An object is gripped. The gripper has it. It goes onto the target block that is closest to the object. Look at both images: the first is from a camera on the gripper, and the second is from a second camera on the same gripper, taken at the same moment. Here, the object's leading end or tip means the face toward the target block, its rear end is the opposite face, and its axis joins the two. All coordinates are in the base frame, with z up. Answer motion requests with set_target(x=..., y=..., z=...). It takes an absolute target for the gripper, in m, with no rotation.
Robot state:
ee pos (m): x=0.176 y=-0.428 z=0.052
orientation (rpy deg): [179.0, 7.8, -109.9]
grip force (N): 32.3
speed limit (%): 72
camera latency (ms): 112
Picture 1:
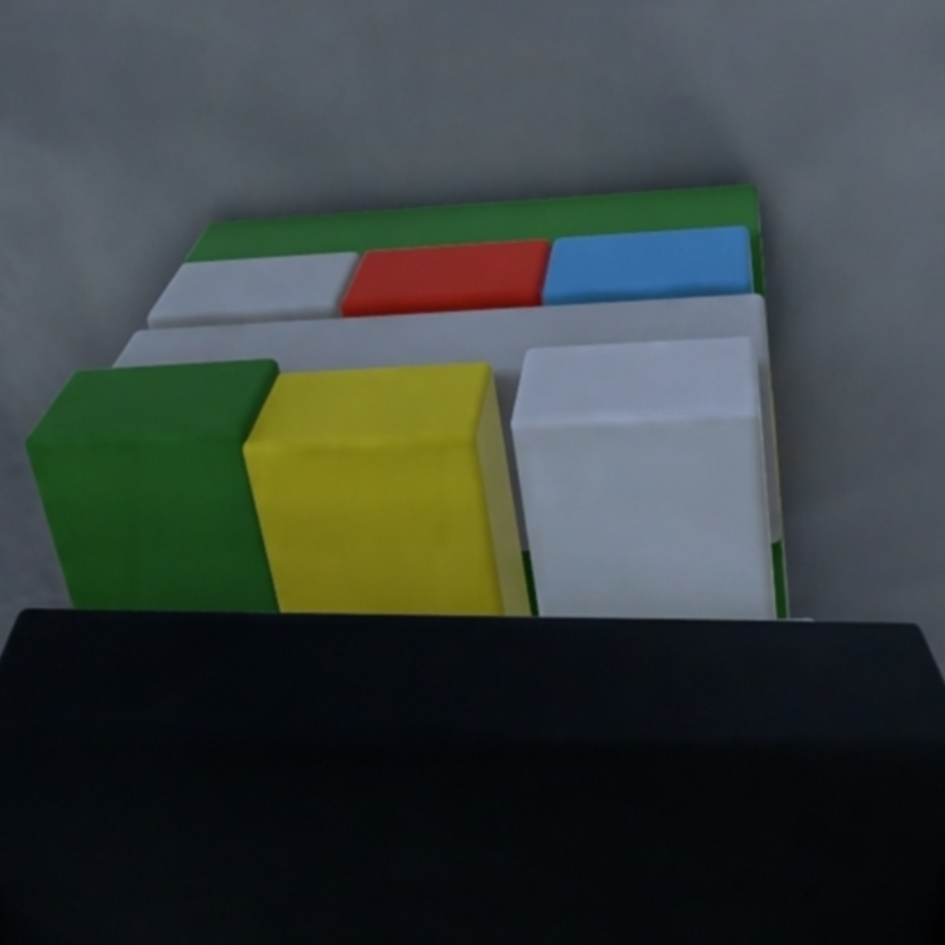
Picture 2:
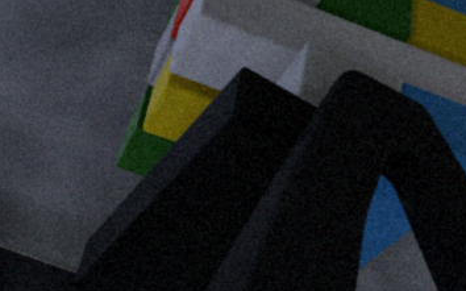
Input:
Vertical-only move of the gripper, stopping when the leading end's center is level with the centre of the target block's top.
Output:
set_target(x=0.176, y=-0.428, z=0.034)

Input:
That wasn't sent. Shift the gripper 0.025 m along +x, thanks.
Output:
set_target(x=0.201, y=-0.428, z=0.052)
